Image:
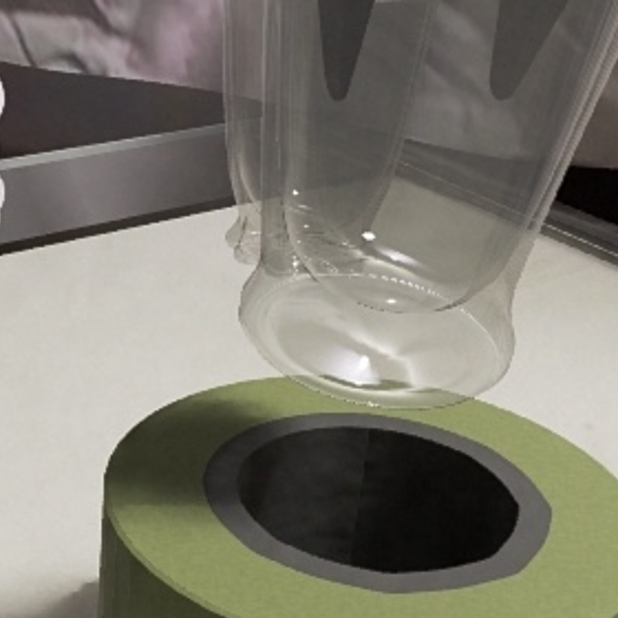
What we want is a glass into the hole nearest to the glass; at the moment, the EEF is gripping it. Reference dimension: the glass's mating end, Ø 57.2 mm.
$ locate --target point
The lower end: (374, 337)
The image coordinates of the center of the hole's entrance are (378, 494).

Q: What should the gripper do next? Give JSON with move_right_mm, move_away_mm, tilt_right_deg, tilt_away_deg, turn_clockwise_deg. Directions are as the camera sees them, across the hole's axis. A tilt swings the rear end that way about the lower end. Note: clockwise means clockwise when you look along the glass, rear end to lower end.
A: {"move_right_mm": 5.5, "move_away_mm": -10.1, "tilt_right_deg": -3, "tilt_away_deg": 6, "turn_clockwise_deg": 0}
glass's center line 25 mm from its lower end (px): (397, 228)
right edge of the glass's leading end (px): (507, 363)
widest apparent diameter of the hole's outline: 285 px
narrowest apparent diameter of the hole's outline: 141 px
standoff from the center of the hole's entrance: 30.9 mm
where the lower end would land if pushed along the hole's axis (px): (355, 468)
